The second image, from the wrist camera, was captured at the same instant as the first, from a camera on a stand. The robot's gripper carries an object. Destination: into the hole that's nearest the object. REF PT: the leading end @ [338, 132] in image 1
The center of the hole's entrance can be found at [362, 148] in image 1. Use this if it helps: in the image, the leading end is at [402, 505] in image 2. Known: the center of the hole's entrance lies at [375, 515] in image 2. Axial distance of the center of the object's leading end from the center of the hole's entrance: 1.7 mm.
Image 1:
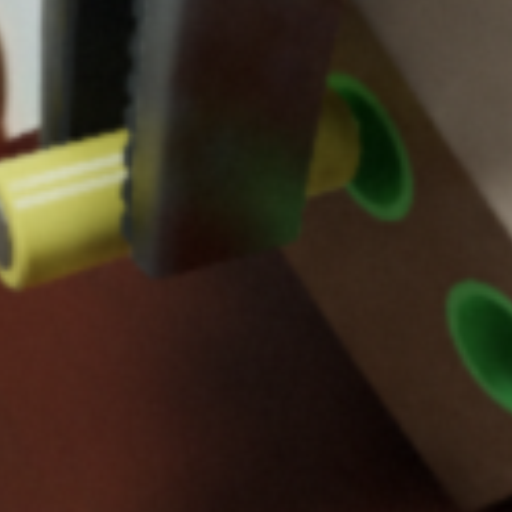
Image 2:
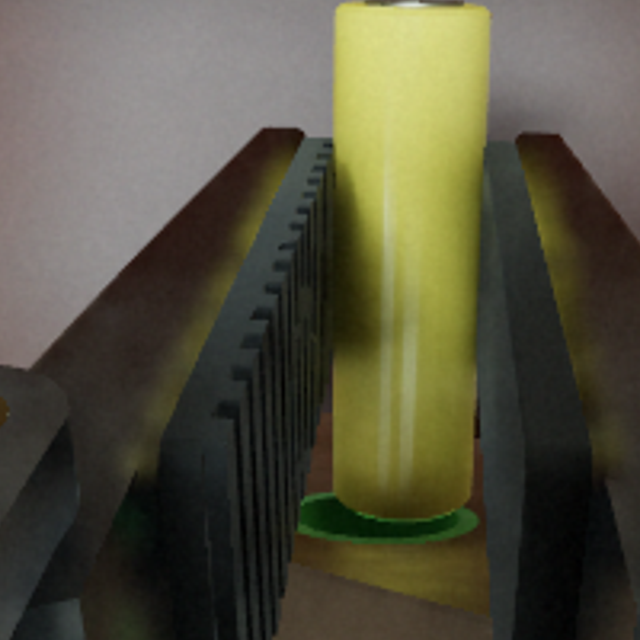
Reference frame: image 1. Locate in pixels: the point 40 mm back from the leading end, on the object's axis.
[72, 207]

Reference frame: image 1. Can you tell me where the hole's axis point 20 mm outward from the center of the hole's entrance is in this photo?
[240, 212]

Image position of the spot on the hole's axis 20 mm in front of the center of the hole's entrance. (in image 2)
[382, 323]

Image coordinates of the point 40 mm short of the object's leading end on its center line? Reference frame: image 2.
[410, 111]

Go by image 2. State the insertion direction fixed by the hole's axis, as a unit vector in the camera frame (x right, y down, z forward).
[-0.04, 0.98, 0.19]

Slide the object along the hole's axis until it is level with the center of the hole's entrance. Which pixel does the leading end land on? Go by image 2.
[401, 521]

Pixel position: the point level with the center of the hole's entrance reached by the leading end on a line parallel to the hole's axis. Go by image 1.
[348, 127]

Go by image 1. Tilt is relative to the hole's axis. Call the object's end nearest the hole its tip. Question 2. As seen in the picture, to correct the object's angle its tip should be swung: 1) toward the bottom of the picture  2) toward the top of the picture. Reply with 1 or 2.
2

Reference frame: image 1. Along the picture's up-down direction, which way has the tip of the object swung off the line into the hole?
Downward

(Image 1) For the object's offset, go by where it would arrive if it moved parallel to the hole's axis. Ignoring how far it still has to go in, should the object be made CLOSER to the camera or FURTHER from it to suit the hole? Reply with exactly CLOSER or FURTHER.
CLOSER

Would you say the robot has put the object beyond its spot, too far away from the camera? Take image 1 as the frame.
Yes

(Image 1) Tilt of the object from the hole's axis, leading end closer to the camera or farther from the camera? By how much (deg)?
farther, 9°

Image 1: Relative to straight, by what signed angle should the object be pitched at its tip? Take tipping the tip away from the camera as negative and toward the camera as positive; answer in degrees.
+9°
